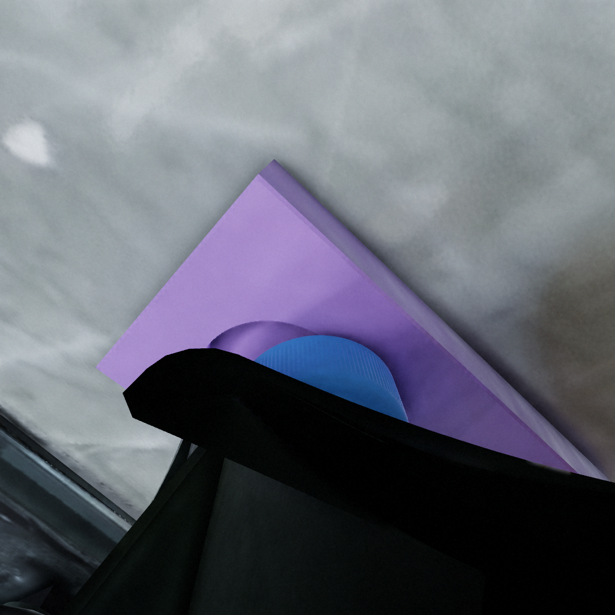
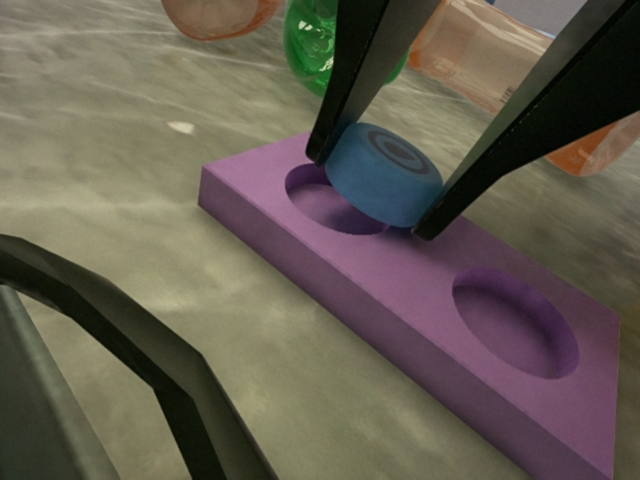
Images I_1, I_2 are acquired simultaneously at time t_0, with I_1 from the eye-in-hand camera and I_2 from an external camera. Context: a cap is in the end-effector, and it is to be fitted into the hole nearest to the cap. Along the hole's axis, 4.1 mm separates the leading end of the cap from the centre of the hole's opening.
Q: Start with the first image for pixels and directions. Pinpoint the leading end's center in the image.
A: x=316, y=404
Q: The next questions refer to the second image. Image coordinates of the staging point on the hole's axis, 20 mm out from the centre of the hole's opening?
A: x=364, y=137
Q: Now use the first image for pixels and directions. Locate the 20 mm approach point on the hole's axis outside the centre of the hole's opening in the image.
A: x=254, y=463
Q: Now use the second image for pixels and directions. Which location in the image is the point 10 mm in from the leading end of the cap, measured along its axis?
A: x=391, y=163
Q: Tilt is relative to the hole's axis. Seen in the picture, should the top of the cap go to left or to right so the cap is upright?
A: left
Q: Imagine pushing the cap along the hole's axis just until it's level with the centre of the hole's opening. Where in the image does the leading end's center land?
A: x=368, y=200
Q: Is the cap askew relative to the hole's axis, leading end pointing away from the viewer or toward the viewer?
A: Toward
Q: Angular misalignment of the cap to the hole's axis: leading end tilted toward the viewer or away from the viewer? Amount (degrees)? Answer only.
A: 5.3° toward
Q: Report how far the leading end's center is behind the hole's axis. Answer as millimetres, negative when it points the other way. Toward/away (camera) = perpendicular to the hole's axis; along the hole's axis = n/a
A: 4
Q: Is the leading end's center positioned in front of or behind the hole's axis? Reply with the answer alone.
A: Behind
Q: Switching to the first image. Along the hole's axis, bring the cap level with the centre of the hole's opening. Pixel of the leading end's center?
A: x=318, y=391
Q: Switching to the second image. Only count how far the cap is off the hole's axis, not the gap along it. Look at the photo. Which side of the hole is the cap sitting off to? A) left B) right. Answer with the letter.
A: B
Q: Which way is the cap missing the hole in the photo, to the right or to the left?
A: It's missing it to the right.
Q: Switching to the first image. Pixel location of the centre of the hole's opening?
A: x=275, y=390
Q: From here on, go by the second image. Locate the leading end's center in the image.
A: x=373, y=189
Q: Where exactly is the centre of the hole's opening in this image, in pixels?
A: x=340, y=195
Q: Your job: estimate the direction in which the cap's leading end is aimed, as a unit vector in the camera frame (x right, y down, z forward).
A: [-0.45, 0.70, 0.56]
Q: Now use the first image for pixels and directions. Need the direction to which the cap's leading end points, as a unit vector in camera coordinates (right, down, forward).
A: [-0.05, -0.45, 0.89]
